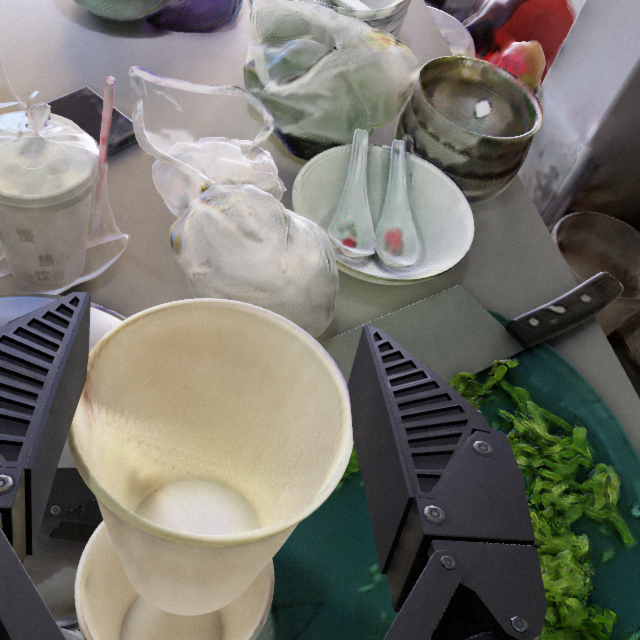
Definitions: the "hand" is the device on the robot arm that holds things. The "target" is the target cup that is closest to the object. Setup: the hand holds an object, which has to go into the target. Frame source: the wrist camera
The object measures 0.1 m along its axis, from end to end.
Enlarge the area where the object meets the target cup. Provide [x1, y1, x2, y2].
[0, 260, 380, 640]
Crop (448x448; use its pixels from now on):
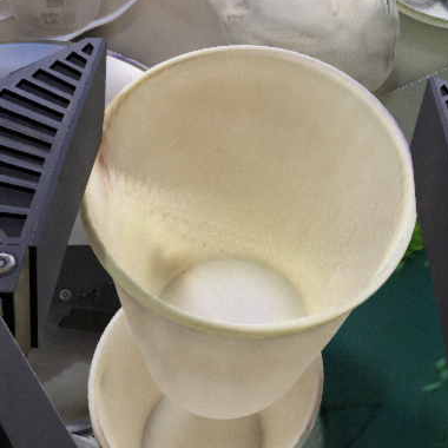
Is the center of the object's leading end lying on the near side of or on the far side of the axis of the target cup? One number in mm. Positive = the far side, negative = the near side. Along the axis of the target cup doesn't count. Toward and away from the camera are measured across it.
4.3
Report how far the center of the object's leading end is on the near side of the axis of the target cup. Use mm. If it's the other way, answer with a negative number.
-4.3
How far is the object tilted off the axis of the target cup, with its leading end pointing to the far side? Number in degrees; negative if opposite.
-3
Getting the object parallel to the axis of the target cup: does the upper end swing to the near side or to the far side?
Near side
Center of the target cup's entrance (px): (209, 373)
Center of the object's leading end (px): (227, 337)
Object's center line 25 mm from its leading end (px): (233, 304)
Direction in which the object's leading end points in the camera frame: [-0.20, 0.63, 0.75]
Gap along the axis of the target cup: 26.1 mm
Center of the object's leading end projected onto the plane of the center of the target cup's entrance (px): (223, 362)
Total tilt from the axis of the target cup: 3°
